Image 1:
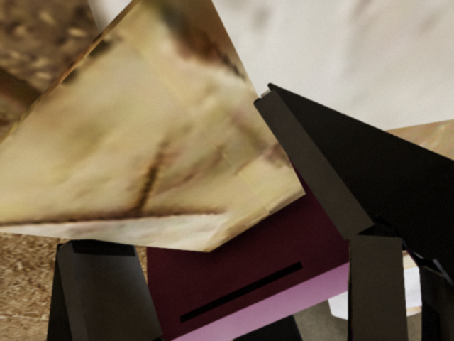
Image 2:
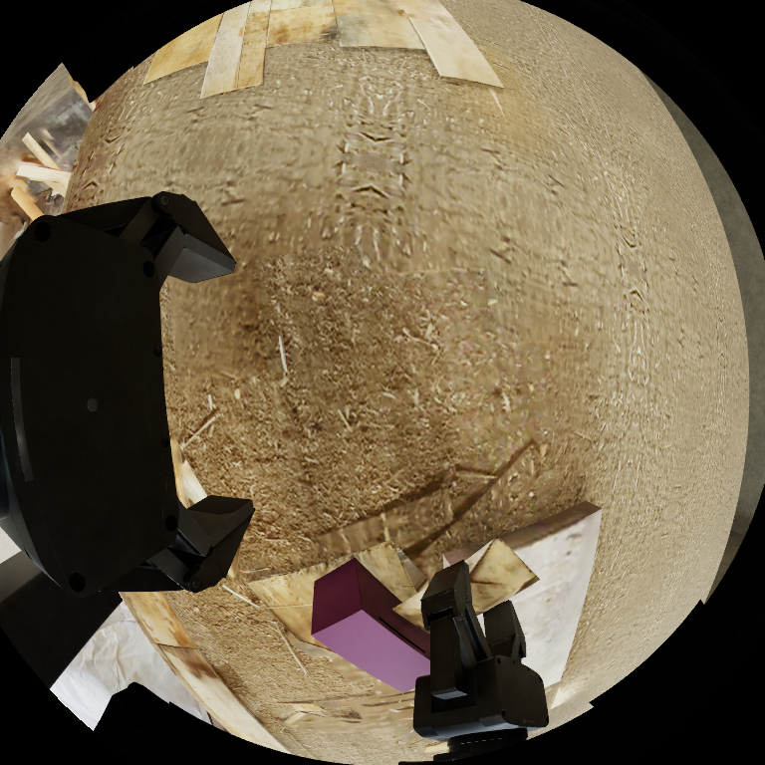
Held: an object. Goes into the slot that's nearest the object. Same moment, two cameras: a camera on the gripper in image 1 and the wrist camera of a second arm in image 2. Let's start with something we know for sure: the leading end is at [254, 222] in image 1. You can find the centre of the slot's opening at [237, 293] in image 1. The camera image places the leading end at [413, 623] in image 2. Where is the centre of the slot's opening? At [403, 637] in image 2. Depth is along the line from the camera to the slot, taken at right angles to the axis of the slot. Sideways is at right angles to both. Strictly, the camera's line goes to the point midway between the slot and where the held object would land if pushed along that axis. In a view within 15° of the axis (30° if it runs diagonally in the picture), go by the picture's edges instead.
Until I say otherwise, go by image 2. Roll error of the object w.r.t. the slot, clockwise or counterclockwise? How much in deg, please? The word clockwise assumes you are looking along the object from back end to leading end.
counterclockwise, 2°
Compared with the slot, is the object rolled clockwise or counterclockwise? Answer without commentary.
counterclockwise
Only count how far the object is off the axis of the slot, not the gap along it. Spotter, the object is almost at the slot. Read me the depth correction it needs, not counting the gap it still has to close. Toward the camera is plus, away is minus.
+34.1 mm
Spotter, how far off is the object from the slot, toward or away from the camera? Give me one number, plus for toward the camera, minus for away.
-34.1 mm
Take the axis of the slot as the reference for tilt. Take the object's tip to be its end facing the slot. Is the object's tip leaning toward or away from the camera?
It's leaning away from the camera.
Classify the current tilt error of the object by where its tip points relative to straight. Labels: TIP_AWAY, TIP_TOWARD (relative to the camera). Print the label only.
TIP_AWAY
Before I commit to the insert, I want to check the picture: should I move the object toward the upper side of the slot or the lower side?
Move it toward the lower side in the picture.
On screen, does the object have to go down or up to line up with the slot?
Down
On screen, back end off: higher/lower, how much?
Lower, 5°
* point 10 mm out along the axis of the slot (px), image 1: [228, 289]
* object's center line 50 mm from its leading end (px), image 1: [201, 196]
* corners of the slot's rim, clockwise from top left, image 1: [179, 316], [300, 260], [303, 267], [180, 323]
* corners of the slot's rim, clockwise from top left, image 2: [378, 615], [425, 651], [426, 654], [378, 618]
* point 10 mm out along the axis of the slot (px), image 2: [414, 631]
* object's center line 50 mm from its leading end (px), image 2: [462, 598]
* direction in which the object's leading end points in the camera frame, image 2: [-0.77, 0.63, 0.10]
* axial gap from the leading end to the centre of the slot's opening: 0.37 cm
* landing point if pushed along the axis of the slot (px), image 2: [410, 625]
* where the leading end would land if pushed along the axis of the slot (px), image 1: [257, 225]
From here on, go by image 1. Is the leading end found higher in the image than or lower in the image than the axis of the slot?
higher
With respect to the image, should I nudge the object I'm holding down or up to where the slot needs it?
down
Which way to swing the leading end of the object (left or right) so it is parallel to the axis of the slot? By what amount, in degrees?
left, 2°
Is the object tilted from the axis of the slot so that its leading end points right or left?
right
